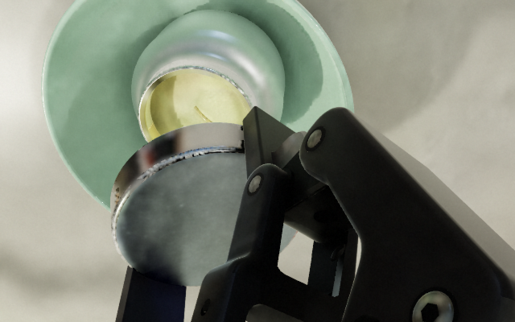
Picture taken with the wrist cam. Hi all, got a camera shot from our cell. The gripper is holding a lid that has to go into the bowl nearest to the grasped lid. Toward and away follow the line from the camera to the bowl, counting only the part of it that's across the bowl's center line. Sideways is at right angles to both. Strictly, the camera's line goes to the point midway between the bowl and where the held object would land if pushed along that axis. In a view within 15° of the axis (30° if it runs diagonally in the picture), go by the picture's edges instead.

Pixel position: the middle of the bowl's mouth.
(194, 128)

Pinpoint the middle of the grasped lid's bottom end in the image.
(206, 198)

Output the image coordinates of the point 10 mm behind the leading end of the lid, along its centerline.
(211, 219)

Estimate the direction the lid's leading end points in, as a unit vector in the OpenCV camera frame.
[-0.24, -0.62, 0.75]

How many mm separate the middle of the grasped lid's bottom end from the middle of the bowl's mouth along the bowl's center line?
67.9 mm

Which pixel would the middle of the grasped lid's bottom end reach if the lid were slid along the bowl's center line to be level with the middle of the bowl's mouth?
(235, 113)

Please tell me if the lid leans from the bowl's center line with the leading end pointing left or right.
Left

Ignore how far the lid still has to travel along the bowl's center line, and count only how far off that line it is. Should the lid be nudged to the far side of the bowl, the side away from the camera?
Yes

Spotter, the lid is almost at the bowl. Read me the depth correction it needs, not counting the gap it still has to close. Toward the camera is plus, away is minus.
-15.5 mm

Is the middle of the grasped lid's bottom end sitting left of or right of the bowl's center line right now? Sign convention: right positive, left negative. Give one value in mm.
+15.0
